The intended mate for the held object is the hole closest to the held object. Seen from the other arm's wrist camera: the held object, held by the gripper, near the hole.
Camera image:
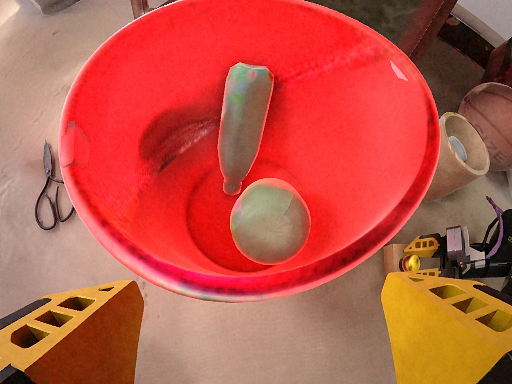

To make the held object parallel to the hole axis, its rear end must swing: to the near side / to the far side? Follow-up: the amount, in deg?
9° to the near side
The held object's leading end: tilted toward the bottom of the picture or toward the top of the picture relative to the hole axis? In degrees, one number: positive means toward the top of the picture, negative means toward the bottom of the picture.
+4
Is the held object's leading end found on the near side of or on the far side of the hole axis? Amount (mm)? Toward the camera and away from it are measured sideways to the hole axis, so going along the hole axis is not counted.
Hard to tell from this view: probably between 10.0 mm to the near side and 0.0 mm. I'd look again from closer, or from another side.
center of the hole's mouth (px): (405, 265)
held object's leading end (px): (408, 264)
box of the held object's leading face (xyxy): [402, 255, 413, 273]
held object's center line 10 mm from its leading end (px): (412, 263)
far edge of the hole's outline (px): (412, 263)
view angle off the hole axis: 38°
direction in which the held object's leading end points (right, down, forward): [-0.24, 0.32, 0.91]
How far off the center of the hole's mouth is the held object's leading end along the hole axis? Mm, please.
Hard to tell from this far: roughly 0 to 23 mm. A closer look would help.
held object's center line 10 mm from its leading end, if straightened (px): (411, 263)
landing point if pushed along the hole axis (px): (404, 265)
